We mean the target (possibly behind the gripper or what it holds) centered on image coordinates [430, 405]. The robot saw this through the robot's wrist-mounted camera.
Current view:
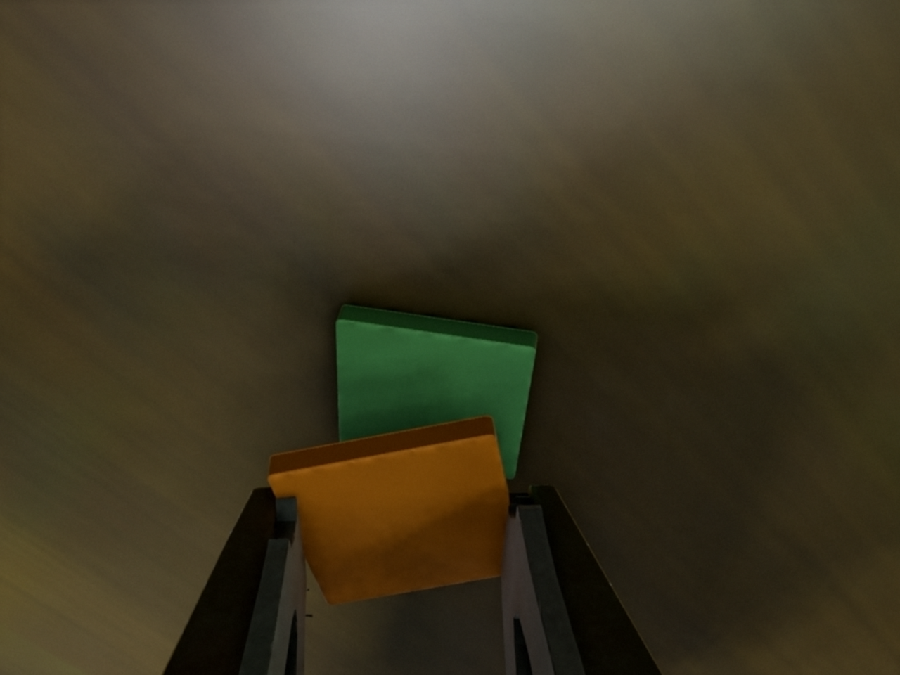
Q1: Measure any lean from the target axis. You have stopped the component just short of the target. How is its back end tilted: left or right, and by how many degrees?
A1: Right, 12°

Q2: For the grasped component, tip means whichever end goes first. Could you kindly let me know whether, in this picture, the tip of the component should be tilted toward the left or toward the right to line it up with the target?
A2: The tip should be tilted toward the right.

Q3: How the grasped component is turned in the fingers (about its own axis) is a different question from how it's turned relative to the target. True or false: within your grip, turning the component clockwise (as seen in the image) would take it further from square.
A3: False

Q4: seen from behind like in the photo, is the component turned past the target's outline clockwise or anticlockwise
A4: anticlockwise

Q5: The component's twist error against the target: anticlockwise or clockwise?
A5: The twist error is anticlockwise.

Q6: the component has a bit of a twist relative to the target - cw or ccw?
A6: ccw

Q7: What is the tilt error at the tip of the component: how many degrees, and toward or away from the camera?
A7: 4° away from the camera

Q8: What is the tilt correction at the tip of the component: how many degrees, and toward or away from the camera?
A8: 4° toward the camera

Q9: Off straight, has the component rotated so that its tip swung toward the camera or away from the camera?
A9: Away from the camera
